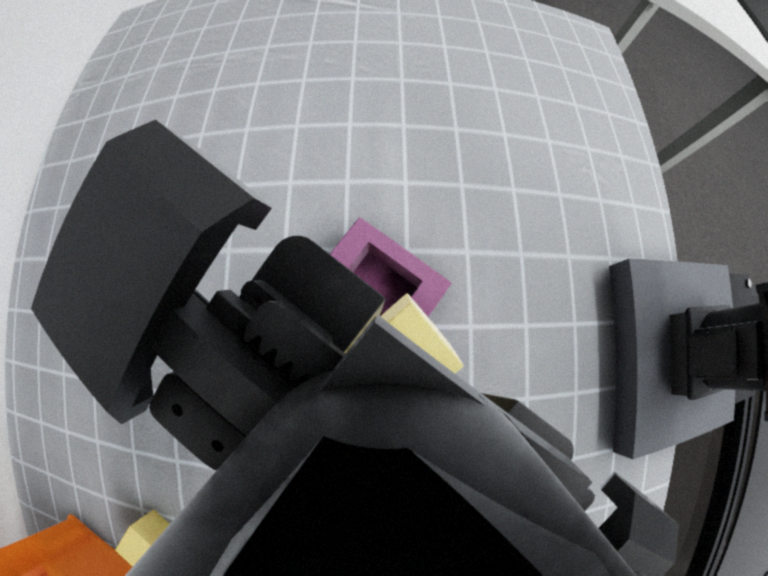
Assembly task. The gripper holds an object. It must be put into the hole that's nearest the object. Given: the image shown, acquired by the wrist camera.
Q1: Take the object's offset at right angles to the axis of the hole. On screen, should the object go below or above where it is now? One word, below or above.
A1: above

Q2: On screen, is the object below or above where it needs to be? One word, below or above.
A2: below

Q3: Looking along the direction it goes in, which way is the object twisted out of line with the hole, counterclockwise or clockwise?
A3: It's twisted 13° clockwise out of line.

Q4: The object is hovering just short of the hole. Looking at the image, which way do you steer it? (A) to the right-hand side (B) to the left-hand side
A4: B

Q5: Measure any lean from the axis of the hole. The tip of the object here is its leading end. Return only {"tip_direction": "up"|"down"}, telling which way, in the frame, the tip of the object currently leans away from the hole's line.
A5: {"tip_direction": "up"}
